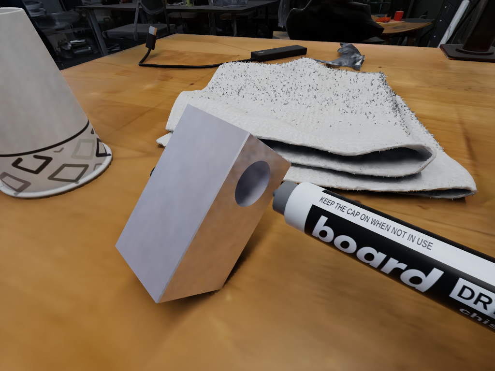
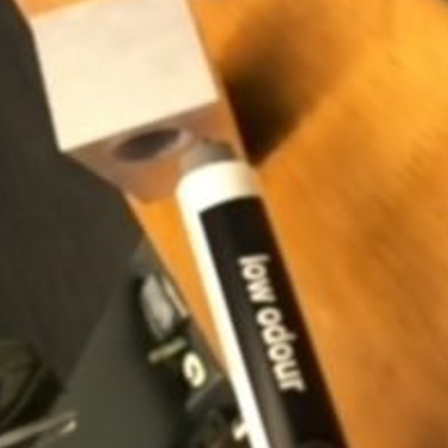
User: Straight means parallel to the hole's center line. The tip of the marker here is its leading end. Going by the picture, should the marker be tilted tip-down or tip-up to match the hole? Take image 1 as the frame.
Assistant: tip-up
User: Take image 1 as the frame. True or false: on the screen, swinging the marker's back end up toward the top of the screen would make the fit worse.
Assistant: True
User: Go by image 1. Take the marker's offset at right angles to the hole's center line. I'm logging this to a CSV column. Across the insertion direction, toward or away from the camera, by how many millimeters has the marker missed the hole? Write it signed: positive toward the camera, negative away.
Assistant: -11.9
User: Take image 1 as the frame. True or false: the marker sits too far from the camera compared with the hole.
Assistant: True
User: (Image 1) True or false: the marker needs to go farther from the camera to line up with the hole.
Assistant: False
